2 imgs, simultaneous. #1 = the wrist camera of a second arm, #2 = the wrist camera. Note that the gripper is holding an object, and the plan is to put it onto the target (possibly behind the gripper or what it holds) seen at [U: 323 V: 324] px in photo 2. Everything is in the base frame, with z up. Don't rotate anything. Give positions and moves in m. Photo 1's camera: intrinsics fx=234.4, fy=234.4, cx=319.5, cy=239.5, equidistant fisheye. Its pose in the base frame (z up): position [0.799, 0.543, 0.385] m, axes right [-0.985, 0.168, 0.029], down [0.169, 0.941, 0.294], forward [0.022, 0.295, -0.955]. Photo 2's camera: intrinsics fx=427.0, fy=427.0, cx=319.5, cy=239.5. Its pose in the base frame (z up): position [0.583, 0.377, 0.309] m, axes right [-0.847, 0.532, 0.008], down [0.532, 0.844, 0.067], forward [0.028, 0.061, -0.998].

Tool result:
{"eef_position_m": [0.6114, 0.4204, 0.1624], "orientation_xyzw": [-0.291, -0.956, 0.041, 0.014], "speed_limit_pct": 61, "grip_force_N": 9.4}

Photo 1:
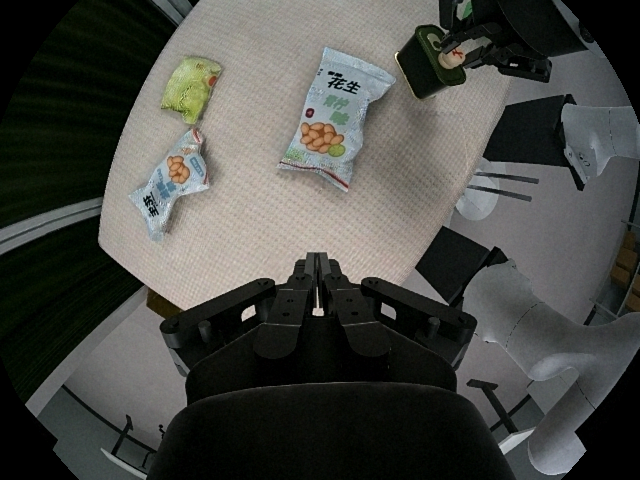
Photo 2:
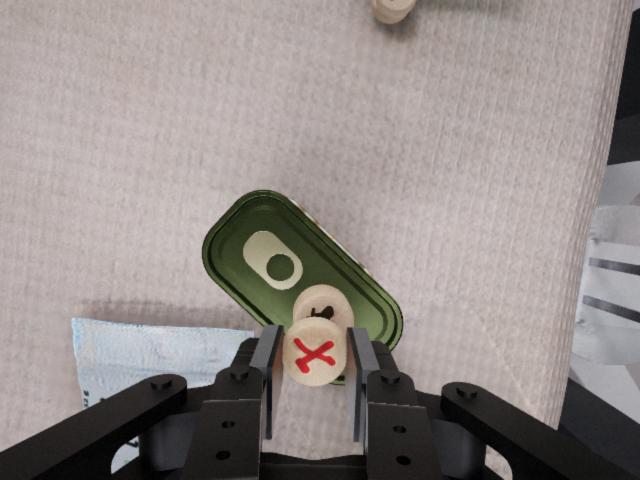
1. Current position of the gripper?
[0.6114, 0.4204, 0.1624]
